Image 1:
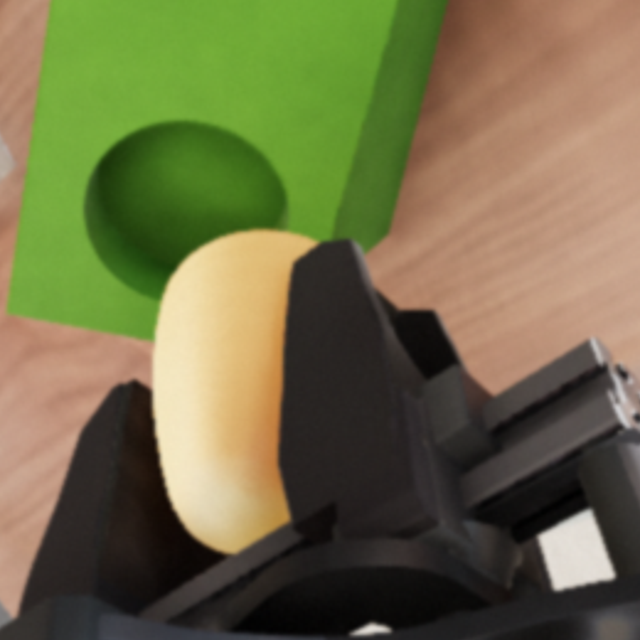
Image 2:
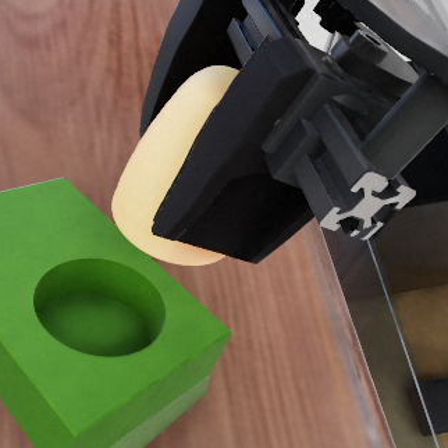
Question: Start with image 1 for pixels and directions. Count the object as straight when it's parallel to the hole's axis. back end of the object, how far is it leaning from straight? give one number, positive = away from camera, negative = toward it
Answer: +4°

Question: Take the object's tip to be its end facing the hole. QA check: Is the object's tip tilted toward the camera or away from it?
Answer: The tip is tilted 4° toward the camera.

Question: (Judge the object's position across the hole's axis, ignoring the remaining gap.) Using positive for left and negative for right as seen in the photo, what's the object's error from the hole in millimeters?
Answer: -15.6 mm

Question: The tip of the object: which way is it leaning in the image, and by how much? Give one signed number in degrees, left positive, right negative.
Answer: -6°

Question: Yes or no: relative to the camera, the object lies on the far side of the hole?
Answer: Yes
